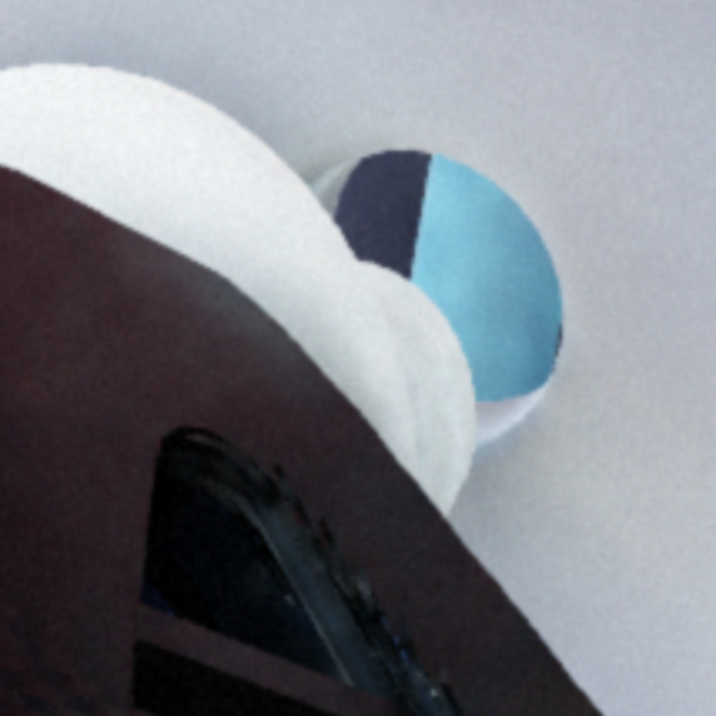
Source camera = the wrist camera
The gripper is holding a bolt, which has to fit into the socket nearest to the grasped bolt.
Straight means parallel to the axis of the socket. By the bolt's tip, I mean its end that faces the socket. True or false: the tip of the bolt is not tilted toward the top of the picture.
True

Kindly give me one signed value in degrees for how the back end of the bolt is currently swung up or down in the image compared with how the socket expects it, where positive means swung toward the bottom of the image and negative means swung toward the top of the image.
-10°

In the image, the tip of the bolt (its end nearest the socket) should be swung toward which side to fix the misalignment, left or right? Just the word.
left

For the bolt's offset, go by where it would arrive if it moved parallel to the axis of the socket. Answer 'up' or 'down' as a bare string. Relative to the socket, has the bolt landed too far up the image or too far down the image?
down
